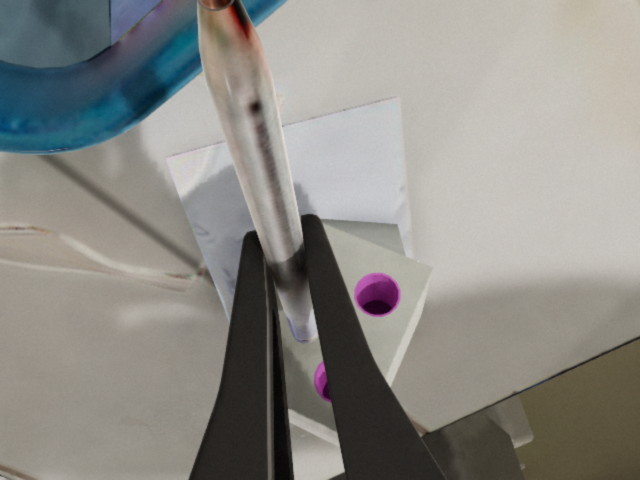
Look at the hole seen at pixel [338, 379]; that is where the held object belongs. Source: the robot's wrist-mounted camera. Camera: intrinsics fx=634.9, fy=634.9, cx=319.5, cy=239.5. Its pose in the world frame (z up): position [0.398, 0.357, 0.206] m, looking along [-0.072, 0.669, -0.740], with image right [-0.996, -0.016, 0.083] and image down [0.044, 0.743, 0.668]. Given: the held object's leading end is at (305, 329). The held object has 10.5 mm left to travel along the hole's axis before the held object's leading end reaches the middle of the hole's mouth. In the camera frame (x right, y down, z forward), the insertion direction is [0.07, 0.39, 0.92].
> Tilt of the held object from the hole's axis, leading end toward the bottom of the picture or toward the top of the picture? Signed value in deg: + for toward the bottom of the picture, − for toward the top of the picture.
0.9
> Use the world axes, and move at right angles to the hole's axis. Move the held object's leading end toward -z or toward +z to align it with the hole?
+z
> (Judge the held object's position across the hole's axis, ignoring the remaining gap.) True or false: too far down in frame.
False
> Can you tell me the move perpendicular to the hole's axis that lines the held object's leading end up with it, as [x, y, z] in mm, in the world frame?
[-7.3, 4.1, 11.3]
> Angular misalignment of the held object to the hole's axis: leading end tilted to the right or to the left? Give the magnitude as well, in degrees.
1.0 deg left
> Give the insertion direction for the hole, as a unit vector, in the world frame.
[-0.12, 0.91, -0.41]
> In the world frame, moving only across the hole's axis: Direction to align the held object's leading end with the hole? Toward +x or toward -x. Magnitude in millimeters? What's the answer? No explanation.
7.3 mm -x
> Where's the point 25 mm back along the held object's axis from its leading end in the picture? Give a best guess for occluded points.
(297, 300)
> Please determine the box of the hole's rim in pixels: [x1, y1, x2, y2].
[316, 357, 360, 401]
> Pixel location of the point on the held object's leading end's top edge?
(306, 315)
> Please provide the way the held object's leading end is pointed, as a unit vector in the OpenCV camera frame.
[0.06, 0.41, 0.91]
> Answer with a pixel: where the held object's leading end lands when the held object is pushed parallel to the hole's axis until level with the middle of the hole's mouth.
(309, 339)
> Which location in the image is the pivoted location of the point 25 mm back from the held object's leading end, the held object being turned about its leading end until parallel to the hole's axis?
(296, 301)
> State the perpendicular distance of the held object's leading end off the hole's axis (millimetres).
14.1
